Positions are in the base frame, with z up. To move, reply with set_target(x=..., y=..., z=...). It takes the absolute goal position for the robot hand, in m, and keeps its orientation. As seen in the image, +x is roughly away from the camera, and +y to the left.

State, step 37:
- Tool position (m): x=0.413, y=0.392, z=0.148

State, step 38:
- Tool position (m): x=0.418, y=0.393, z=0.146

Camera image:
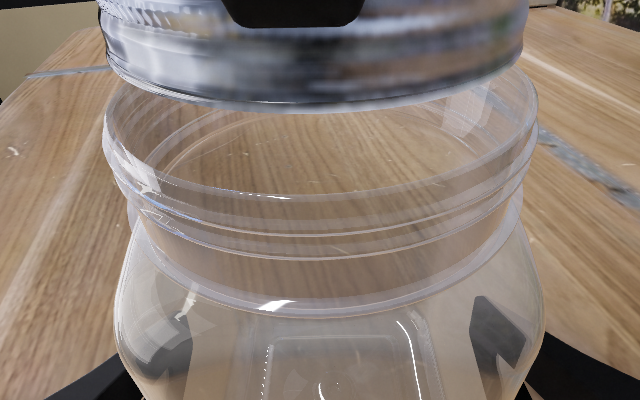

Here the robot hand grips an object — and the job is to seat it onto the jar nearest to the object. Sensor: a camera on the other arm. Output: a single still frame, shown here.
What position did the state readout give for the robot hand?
x=0.418, y=0.393, z=0.146

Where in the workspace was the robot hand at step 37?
x=0.413, y=0.392, z=0.148

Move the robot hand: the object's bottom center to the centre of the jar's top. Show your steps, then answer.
Now at x=0.418, y=0.393, z=0.146
Move by x=-0.018, y=-0.001, z=-0.004
x: 0.418 - 0.018 = 0.400
y: 0.393 - 0.001 = 0.392
z: 0.146 - 0.004 = 0.142
Final answer: set_target(x=0.400, y=0.392, z=0.142)
